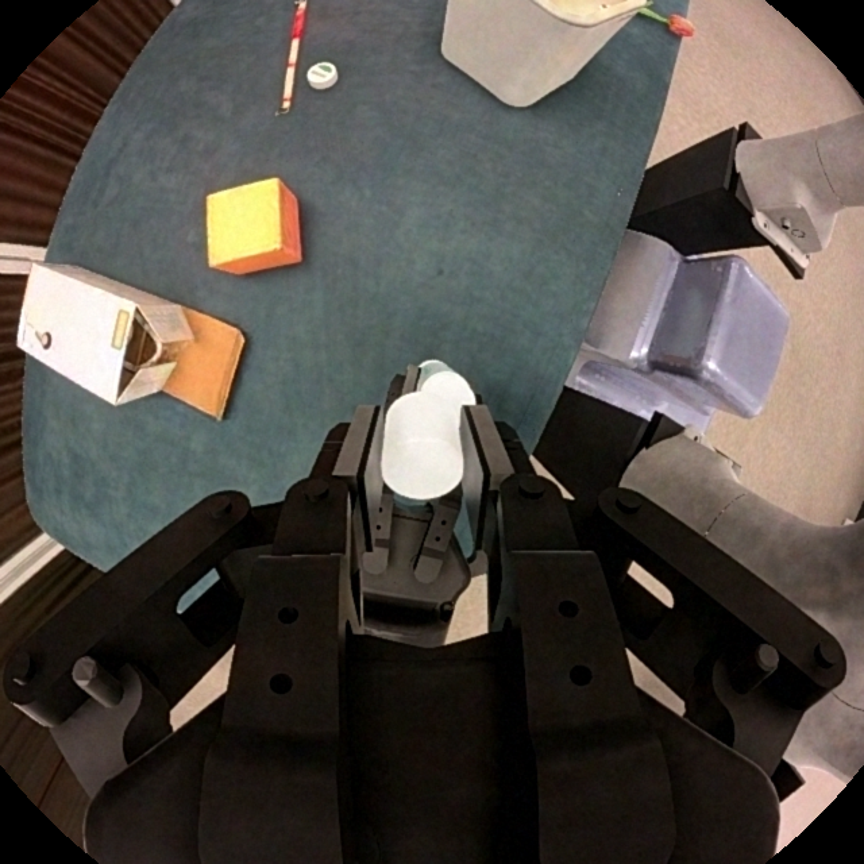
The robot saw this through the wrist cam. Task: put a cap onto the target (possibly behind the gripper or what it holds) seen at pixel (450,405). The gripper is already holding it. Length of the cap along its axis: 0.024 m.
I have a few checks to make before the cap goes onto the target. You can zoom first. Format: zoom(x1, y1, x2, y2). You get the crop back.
zoom(320, 350, 490, 520)
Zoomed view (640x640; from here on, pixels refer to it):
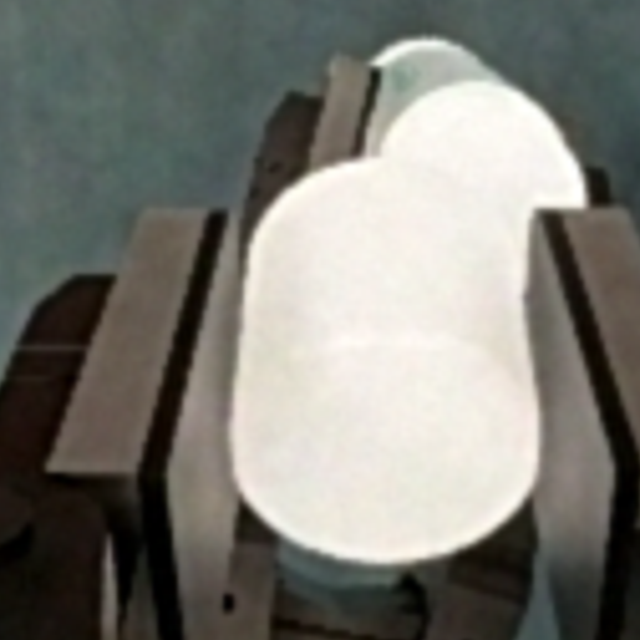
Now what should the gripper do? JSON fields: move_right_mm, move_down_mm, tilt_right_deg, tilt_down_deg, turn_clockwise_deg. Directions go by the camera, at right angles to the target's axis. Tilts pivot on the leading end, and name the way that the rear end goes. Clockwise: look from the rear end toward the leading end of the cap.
{"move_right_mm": 13.1, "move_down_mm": -0.2, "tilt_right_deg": 3, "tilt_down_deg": -21, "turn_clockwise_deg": 0}
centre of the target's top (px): (492, 208)
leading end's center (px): (382, 273)
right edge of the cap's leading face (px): (516, 273)
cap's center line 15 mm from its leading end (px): (384, 383)
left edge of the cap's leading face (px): (248, 272)
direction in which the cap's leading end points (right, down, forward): [-0.03, -0.60, 0.80]
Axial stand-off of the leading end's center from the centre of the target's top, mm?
Unclear from nearly end-on: roughly 13 to 29 mm. A side view would help.
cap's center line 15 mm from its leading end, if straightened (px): (393, 321)
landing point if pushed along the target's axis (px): (368, 212)
